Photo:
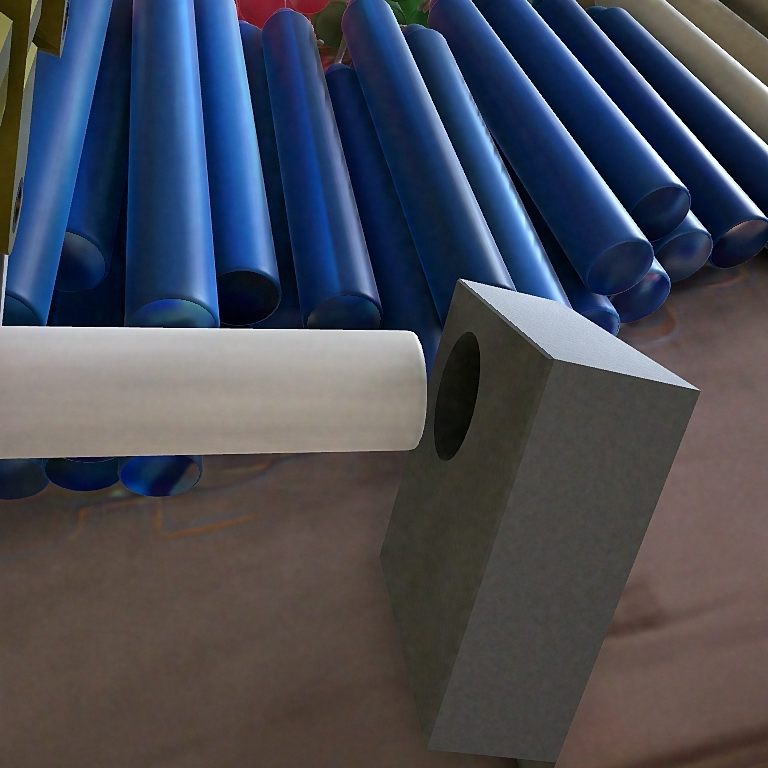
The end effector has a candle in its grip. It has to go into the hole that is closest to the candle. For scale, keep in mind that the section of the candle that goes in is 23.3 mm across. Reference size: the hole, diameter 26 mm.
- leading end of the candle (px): (413, 390)
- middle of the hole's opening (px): (455, 396)
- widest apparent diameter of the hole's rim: 132 px
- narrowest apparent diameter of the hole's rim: 39 px
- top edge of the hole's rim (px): (468, 331)
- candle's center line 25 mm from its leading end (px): (285, 390)
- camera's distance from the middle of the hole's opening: 15.4 cm
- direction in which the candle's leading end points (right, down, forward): [0.98, 0.00, 0.20]
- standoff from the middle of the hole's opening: 8.5 mm
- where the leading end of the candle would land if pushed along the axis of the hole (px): (454, 398)
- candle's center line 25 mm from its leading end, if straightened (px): (288, 365)

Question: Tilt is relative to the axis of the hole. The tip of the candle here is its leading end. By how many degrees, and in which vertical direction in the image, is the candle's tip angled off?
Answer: 11° up

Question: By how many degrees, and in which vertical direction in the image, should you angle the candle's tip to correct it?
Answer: 11° down

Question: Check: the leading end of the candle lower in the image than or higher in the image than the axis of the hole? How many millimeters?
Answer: 0.5 mm lower

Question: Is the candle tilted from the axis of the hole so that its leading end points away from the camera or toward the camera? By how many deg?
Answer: 0°
